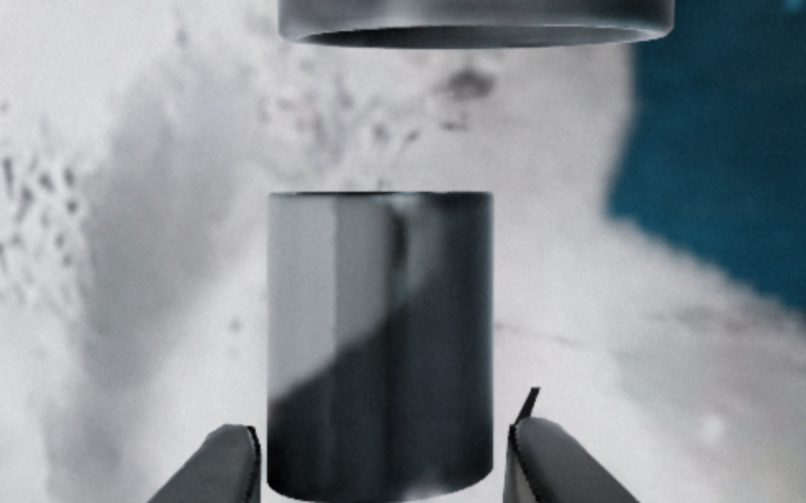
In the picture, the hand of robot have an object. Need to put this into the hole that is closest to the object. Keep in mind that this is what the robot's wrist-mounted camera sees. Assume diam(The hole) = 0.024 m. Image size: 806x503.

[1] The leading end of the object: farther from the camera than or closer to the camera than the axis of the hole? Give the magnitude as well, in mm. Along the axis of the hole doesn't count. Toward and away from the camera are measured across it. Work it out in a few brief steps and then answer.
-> Leading end at (380, 188), hole at (472, 37)
Gap along the axis ≈ 11.7 mm
Pushed straight in, it lands at (379, 47)
Its miss has a component of 9.3 px farther from the camera
Scale that way ≈ 0.76 px/mm
Offset = 9.3 / 0.76 = 12.2 mm
So: Farther, 12.2 mm
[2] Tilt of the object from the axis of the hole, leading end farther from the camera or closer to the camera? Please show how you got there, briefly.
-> Leading end at (380, 188)
20 mm back along its center line: (379, 426)
If it were straight, that would be at (380, 420)
The difference has a component of 6.8 px closer to the camera
At about 3.38 px/mm, that's 6.8 / 3.38 = 2.0 mm
Its back end leans asin(2.0 / 20) = 6° that way, so its leading end points farther from the camera
So: Farther
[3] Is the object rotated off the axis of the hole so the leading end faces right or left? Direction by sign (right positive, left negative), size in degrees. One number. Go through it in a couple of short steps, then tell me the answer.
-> Leading end at (380, 188)
20 mm back along its center line: (379, 426)
If it were straight, that would be at (380, 420)
The difference has a component of 0.1 px left
At about 11.73 px/mm, that's 0.1 / 11.73 = 0.0 mm
Its back end leans asin(0.0 / 20) = 0° that way
So: 0
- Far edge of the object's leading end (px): (384, 191)
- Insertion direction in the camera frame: [0.00, -0.99, -0.11]
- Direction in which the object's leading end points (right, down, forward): [0.00, -1.00, -0.01]
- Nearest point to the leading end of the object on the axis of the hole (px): (471, 200)
